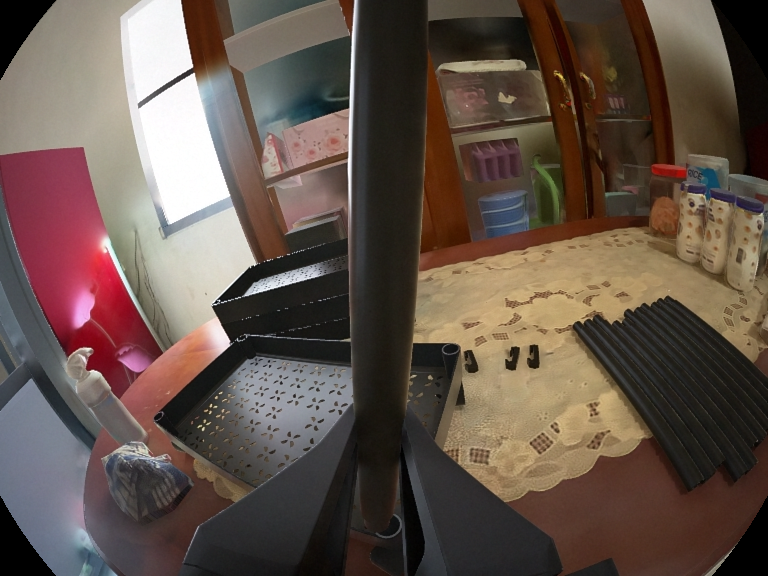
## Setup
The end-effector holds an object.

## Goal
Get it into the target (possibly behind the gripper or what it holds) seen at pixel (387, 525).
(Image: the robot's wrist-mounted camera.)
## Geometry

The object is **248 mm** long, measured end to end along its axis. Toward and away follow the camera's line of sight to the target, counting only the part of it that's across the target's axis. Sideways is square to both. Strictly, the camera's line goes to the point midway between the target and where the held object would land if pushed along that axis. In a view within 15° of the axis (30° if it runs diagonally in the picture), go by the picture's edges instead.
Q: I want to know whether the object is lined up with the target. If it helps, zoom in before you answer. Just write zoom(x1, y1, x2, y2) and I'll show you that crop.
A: zoom(340, 460, 440, 560)
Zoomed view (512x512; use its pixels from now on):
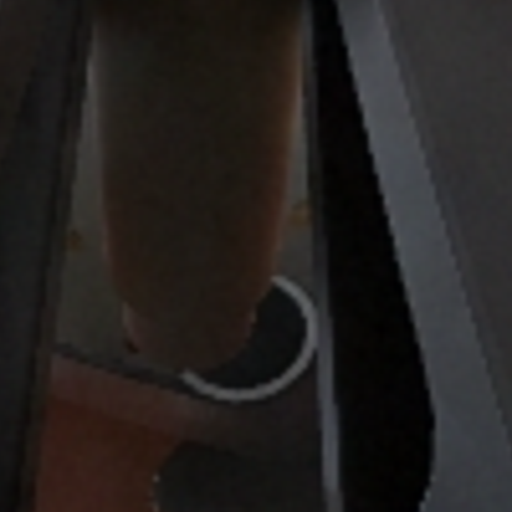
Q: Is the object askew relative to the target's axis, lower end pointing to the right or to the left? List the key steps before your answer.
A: Lower end at (189, 319)
50 mm back along its center line: (194, 105)
If it were straight, that would be at (34, 119)
The difference has a component of 137.3 px to the right
At about 11.75 px/mm, that's 137.3 / 11.75 = 11.7 mm
Its tail end leans asin(11.7 / 50) = 14° that way, so its lower end points to the left
Answer: left
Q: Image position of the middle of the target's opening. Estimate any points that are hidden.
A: (243, 334)
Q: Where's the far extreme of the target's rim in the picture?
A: (210, 293)
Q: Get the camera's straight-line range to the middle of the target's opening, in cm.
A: 19.1 cm
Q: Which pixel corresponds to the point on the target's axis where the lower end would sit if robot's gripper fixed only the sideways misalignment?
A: (218, 302)
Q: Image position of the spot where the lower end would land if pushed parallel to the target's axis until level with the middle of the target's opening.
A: (215, 350)
